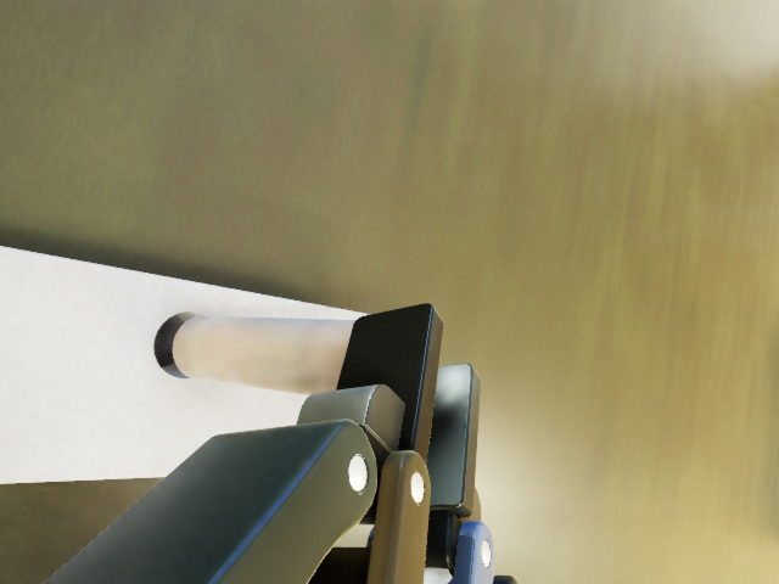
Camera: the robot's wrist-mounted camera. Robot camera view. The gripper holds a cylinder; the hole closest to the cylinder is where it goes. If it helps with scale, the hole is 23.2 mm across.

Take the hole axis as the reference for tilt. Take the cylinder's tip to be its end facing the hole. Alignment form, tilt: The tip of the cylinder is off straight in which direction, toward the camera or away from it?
The tip is off straight by 13° toward the camera.
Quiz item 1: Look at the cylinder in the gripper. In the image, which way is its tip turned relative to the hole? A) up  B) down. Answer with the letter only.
B
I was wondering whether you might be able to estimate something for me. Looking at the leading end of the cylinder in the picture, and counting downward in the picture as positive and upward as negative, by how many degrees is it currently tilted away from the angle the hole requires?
+4°
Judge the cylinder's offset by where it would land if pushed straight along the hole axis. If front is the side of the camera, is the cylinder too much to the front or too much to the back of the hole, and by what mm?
Too much to the back, 3 mm.
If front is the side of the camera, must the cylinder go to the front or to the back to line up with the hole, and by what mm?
To the front, 3 mm.
